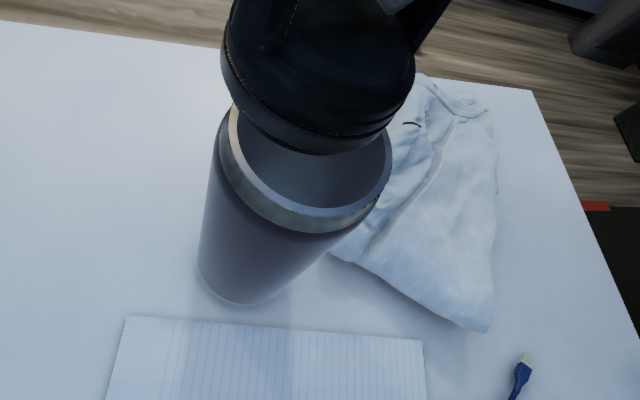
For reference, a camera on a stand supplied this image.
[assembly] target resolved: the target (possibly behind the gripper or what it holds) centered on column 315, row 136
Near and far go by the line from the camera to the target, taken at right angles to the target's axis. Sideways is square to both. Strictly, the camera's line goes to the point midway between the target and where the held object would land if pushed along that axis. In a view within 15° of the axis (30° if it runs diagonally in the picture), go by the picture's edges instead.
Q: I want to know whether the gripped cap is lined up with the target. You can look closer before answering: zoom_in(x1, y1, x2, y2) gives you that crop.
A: zoom_in(150, 10, 460, 320)
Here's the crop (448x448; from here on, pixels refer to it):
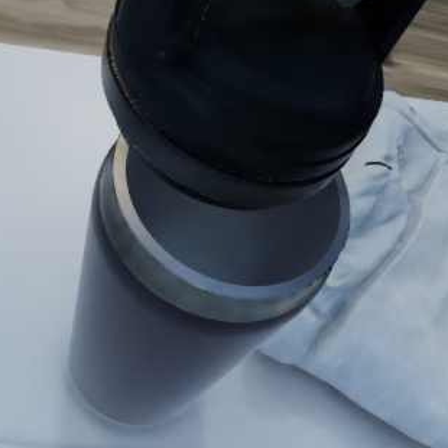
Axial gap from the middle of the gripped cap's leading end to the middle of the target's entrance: 7.1 mm
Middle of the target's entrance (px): (239, 182)

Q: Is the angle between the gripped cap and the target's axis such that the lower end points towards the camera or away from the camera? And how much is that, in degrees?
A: Towards, 3°

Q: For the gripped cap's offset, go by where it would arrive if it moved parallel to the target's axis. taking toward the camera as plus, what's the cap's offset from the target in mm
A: -15.2 mm

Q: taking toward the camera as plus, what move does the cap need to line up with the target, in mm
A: +15.2 mm
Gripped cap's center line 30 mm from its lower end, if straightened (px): (255, 40)

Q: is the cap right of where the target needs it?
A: no

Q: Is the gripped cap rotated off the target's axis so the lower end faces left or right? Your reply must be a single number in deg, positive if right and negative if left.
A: -2

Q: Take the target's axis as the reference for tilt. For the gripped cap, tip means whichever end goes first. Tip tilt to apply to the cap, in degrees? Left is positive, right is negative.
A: -2°
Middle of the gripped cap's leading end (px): (223, 114)
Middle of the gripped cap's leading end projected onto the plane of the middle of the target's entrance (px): (217, 128)
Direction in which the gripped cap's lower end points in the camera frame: [-0.37, 0.42, 0.83]
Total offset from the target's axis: 20.7 mm
